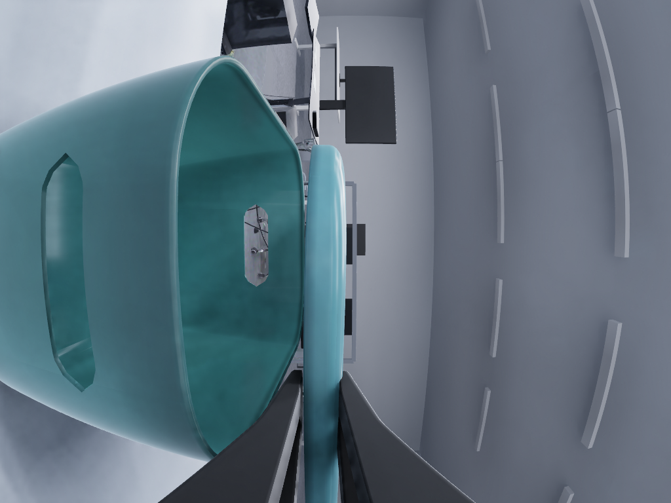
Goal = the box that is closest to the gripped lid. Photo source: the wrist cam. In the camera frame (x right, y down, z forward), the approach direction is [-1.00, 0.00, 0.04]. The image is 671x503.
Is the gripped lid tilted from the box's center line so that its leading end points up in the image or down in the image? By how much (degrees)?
1° up
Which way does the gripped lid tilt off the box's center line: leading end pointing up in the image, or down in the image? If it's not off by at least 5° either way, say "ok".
ok
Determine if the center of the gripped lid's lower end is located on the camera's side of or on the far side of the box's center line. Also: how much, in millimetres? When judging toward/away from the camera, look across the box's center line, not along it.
Hard to tell from this view: probably between 13.0 mm to the far side and 25.0 mm to the far side. I'd look again from closer, or from another side.
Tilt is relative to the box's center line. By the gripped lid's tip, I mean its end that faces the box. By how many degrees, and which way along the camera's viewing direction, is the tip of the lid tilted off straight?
5° toward the camera
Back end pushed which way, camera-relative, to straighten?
Toward the camera.
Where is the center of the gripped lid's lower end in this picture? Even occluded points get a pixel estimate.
x=313, y=312
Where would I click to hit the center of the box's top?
x=277, y=253
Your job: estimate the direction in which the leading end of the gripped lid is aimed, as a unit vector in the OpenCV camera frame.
[-1.00, -0.02, -0.04]
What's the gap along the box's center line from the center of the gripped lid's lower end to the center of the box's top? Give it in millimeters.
20.5 mm
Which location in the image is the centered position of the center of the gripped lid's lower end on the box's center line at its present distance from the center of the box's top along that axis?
x=310, y=253
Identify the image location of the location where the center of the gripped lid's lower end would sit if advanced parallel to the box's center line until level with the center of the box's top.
x=282, y=311
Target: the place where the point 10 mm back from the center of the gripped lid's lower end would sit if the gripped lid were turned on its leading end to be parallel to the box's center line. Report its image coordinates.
x=328, y=312
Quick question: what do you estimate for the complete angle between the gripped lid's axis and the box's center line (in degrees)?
5
